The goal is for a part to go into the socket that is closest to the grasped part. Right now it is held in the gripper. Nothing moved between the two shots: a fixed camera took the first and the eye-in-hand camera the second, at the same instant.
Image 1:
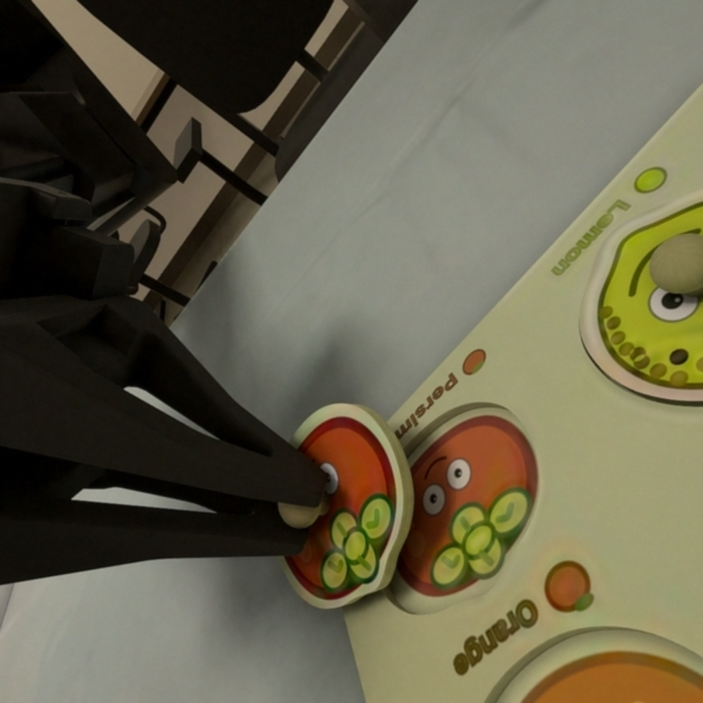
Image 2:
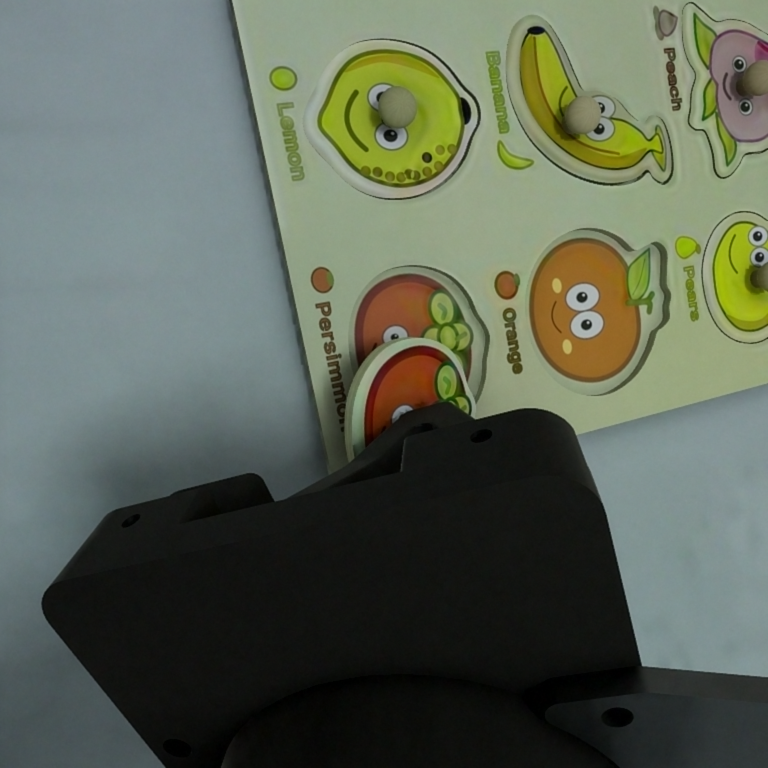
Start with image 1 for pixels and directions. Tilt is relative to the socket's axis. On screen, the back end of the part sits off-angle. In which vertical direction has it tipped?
Down
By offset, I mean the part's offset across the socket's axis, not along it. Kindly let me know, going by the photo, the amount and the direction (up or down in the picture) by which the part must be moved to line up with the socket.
Up, 10.6 mm
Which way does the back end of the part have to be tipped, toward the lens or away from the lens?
Away from the lens
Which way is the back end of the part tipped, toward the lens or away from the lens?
Toward the lens
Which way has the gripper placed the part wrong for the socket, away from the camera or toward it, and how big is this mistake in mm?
Away from the camera, 21.5 mm.
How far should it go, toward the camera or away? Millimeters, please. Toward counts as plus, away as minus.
+21.5 mm
